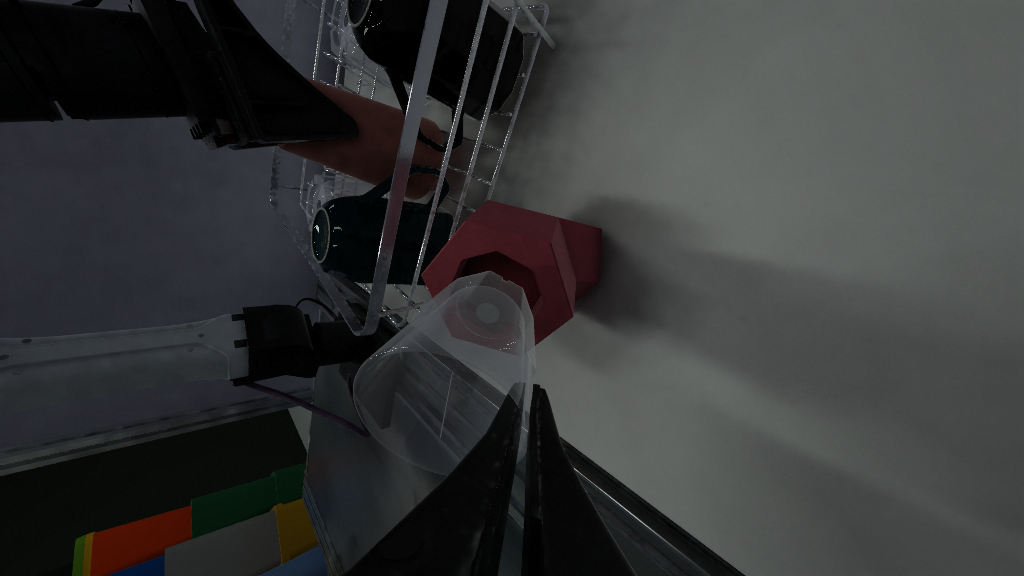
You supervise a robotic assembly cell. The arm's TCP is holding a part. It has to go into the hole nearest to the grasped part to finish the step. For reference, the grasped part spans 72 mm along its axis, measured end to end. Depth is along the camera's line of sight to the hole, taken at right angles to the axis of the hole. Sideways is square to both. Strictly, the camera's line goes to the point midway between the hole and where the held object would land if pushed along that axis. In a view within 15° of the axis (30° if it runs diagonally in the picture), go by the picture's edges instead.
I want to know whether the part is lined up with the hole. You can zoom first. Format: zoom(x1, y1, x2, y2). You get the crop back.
zoom(360, 180, 640, 460)
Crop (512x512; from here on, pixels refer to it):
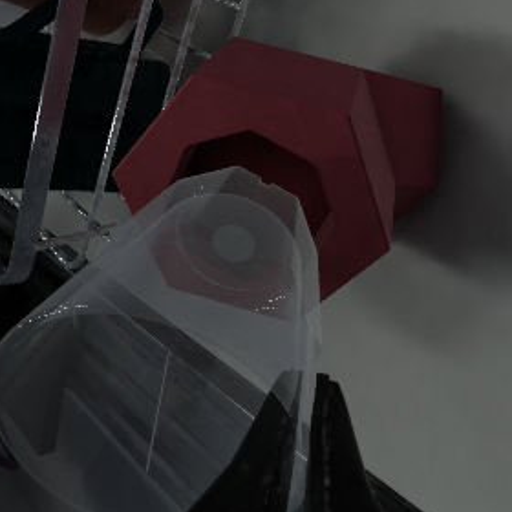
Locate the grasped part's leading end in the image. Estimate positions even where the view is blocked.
(235, 238)
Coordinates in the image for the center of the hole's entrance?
(247, 211)
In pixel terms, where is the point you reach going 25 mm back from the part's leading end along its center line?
(212, 290)
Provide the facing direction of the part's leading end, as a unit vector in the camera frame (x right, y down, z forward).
[0.18, -0.47, 0.86]
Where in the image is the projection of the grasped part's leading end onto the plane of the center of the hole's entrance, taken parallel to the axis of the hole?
(248, 213)
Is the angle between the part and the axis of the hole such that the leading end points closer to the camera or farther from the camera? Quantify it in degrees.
1° farther
